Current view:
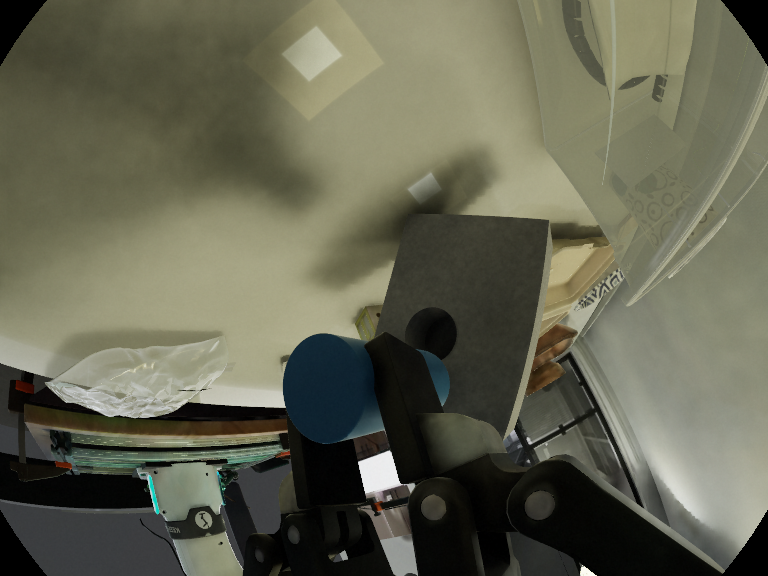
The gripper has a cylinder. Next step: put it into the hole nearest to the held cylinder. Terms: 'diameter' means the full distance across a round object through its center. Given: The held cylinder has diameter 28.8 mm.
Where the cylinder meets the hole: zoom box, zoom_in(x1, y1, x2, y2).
zoom_in(240, 296, 520, 576)
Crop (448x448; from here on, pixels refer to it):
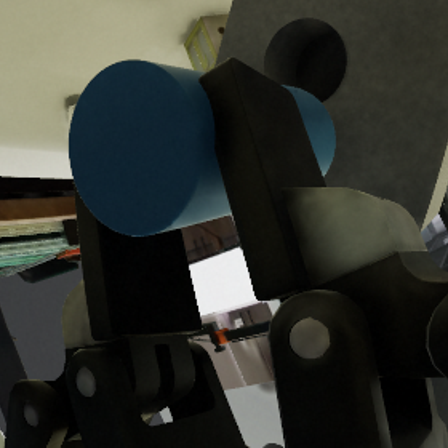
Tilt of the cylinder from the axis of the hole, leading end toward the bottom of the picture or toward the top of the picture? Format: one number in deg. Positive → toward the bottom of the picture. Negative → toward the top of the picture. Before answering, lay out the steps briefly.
Leading end at [283, 141]
50 mm back along its center line: [160, 147]
If it were straight, that would be at [156, 139]
The difference has a component of 6.9 px toward the bottom of the picture
At about 5.62 px/mm, that's 6.9 / 5.62 = 1.2 mm
Its tail end leans asin(1.2 / 50) = 1° that way, so its leading end points toward the top of the picture
Answer: -1
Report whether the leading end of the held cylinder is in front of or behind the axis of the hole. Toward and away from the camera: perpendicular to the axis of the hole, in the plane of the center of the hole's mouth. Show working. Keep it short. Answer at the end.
Leading end at [283, 141], hole at [303, 62]
Gap along the axis ≈ 31.2 mm
Pushed straight in, it lands at [326, 140]
Its miss has a component of 36.7 px toward the viewer
Scale that way ≈ 2.85 px/mm
Offset = 36.7 / 2.85 = 12.9 mm
Answer: in front
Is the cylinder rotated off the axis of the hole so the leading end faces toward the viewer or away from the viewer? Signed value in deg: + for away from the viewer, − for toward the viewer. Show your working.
If it were straight, the cylinder would be seen about 26° from end-on
It's seen about 25° from end-on
Its tail end leans 26 - 25 = 1° toward the viewer, so its leading end points away from the viewer
Answer: +1
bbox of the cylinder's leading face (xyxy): [236, 86, 336, 195]
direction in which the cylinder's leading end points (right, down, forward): [0.52, 0.24, 0.82]
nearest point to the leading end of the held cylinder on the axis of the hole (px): [258, 47]
